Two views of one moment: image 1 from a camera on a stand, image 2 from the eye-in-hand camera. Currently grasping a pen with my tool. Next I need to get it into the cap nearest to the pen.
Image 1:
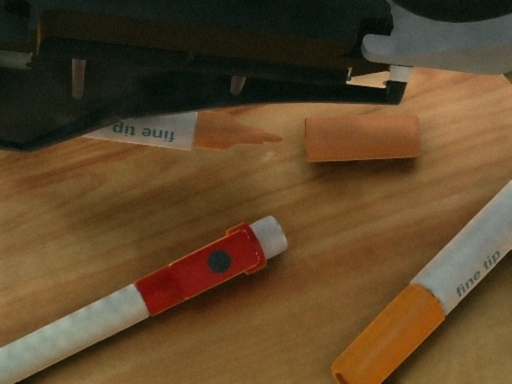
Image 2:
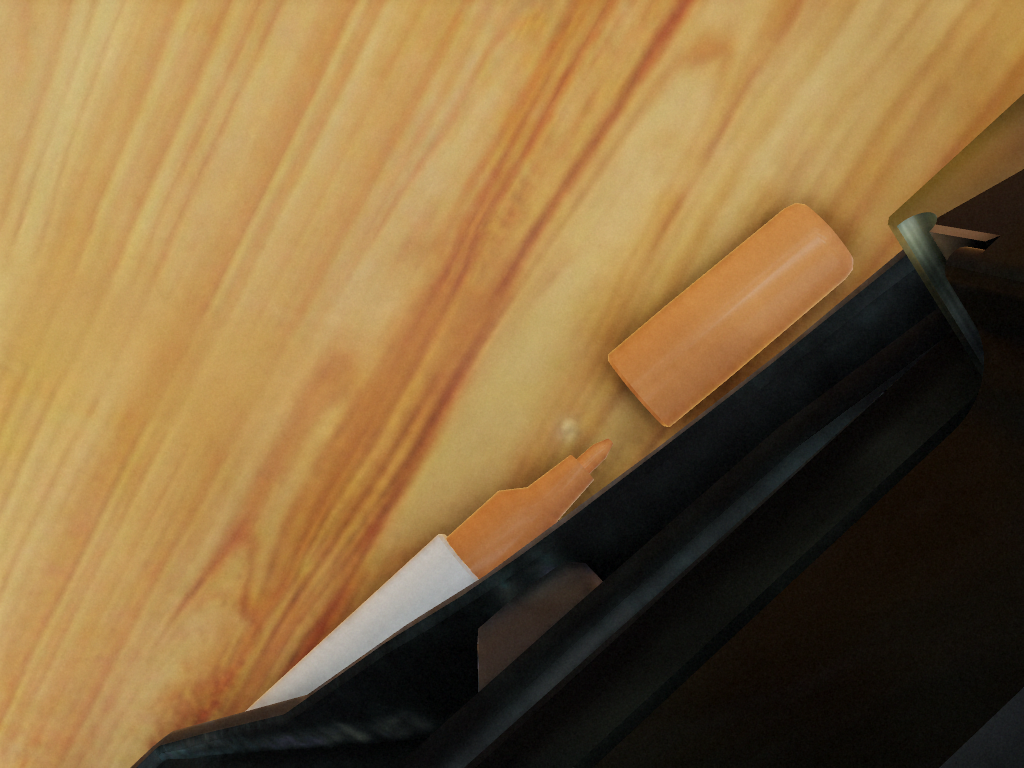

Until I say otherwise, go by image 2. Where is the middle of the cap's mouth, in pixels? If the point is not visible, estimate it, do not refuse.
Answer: (636, 392)

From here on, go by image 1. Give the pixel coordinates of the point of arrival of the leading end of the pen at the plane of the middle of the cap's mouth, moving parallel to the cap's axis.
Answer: (305, 138)

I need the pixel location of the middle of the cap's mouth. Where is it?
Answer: (306, 139)

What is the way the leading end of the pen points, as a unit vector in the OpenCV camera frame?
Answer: [0.99, 0.12, 0.07]

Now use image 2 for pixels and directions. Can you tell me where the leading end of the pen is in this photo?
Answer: (610, 441)

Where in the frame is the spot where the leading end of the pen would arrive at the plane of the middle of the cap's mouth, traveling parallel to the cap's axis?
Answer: (649, 409)

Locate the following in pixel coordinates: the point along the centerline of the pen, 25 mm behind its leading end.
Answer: (467, 573)

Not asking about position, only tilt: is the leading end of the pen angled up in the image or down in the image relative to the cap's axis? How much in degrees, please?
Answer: up, 3°

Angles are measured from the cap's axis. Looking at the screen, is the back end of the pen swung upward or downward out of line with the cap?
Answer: downward

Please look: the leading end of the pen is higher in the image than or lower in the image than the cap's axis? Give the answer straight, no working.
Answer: lower

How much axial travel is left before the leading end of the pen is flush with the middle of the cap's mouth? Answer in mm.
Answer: 6 mm

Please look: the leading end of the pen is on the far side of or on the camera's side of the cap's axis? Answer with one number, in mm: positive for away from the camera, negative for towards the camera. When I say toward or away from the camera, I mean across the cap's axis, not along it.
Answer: -2

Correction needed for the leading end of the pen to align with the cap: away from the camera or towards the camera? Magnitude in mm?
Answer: away, 2 mm

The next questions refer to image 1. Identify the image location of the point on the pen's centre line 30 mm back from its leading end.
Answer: (173, 125)

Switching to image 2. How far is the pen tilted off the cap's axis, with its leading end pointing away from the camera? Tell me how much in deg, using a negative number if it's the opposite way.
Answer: 12

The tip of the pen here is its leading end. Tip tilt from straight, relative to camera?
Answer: 12° away from the camera.

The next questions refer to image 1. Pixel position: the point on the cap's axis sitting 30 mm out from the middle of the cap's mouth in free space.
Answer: (197, 143)

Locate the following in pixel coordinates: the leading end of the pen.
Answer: (281, 139)
